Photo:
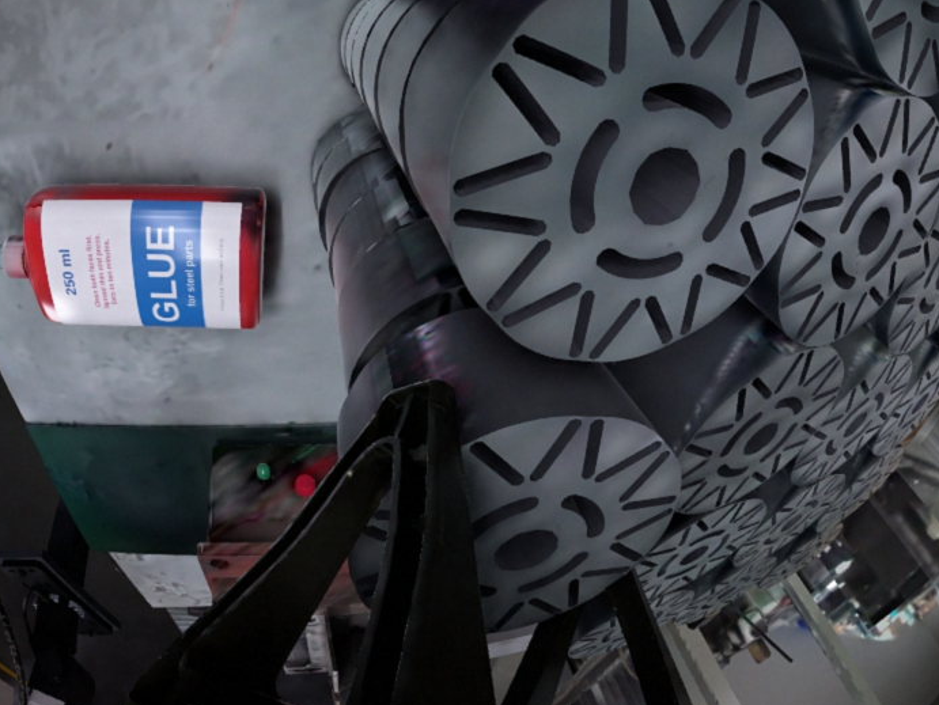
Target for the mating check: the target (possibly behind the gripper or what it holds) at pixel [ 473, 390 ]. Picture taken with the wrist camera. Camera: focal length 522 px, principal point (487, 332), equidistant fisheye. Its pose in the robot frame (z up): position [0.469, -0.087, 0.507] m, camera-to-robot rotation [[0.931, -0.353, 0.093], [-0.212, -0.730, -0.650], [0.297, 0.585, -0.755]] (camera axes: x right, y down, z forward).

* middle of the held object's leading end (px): (478, 431)
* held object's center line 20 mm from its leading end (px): (499, 484)
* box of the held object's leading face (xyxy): [337, 306, 604, 521]
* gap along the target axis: 17.7 mm
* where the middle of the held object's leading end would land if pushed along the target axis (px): (461, 387)
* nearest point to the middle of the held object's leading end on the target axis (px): (491, 433)
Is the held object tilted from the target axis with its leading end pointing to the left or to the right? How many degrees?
0°
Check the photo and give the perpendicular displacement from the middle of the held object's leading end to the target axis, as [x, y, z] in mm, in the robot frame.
[3.3, -2.9, 0.0]
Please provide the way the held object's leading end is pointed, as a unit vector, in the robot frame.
[0.00, -0.12, -0.99]
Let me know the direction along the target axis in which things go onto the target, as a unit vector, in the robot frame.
[0.00, 0.00, -1.00]
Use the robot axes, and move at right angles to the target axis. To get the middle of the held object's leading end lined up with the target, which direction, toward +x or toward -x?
+x
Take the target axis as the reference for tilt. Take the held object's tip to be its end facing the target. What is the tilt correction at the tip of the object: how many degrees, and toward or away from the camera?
7° toward the camera
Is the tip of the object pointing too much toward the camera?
No
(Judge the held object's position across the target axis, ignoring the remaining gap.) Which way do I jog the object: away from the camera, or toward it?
away
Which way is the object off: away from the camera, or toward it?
toward
